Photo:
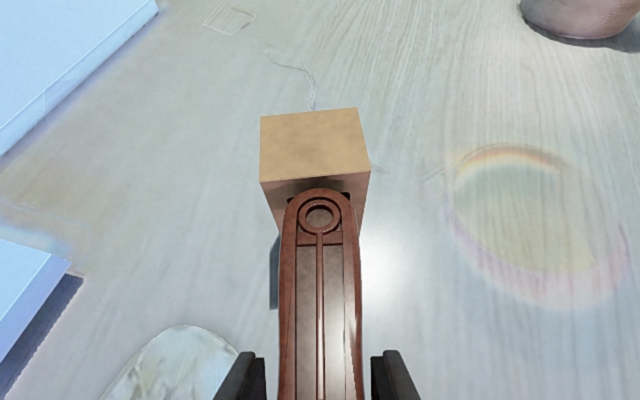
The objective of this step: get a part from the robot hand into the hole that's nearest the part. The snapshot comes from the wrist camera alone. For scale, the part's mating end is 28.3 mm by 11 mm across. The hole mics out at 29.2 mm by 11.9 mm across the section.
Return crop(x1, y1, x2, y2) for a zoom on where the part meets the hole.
crop(180, 40, 540, 400)
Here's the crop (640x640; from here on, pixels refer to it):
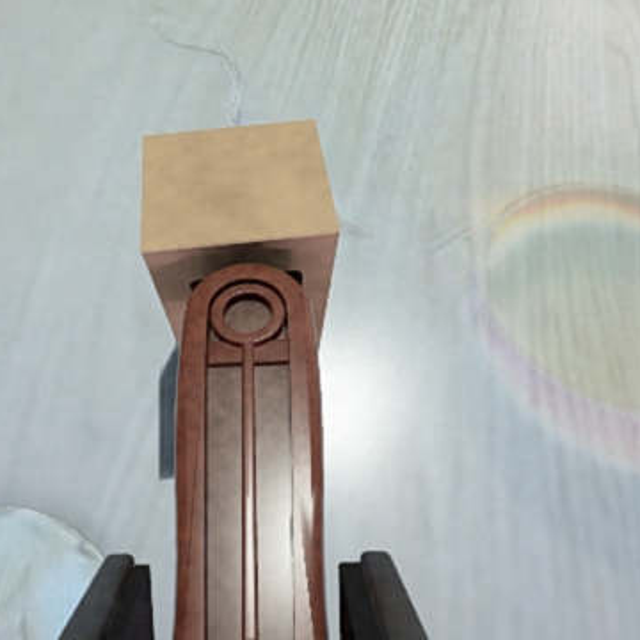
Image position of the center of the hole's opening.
(247, 287)
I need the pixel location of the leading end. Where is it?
(248, 274)
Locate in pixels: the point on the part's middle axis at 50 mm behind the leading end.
(249, 493)
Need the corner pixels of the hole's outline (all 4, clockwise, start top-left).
(188, 280), (303, 269), (301, 292), (194, 303)
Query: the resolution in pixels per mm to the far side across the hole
1.9
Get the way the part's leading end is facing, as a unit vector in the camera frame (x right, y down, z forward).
[-0.01, -0.78, 0.62]
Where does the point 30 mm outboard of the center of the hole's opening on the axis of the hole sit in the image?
(258, 397)
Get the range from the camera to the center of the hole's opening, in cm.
13.5 cm
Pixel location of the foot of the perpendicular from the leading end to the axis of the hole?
(248, 302)
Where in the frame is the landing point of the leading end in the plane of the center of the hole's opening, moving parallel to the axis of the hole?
(246, 258)
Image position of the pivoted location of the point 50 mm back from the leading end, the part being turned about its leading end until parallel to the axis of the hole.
(271, 500)
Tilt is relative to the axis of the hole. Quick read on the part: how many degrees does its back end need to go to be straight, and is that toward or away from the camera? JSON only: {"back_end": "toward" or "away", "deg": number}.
{"back_end": "away", "deg": 8}
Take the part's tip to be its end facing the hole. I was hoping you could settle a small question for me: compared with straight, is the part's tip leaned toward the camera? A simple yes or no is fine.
No
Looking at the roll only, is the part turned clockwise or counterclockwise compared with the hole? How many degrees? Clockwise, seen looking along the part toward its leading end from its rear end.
0 degrees
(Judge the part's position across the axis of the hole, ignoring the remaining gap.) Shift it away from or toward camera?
Away
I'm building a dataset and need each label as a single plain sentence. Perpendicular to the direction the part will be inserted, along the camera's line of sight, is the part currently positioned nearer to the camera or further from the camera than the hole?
It is positioned nearer to the camera.
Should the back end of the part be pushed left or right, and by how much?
Right, 4°
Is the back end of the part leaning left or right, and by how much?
Left, 4°
